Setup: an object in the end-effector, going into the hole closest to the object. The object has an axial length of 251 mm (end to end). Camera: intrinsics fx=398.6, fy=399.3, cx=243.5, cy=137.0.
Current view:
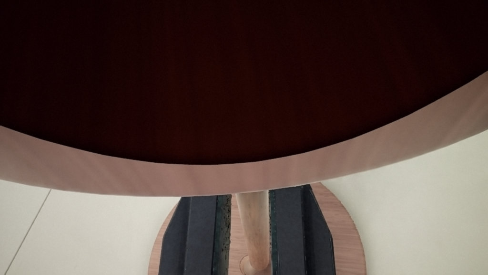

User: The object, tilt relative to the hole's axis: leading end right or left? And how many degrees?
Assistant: 12° left

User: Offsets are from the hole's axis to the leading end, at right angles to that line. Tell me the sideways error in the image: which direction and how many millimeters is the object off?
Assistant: Right, 8 mm
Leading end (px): (259, 260)
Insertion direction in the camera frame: [0.26, 0.47, 0.85]
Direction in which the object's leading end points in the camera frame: [0.06, 0.47, 0.88]
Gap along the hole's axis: 6 mm
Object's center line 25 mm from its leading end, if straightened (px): (249, 252)
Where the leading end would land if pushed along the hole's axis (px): (261, 262)
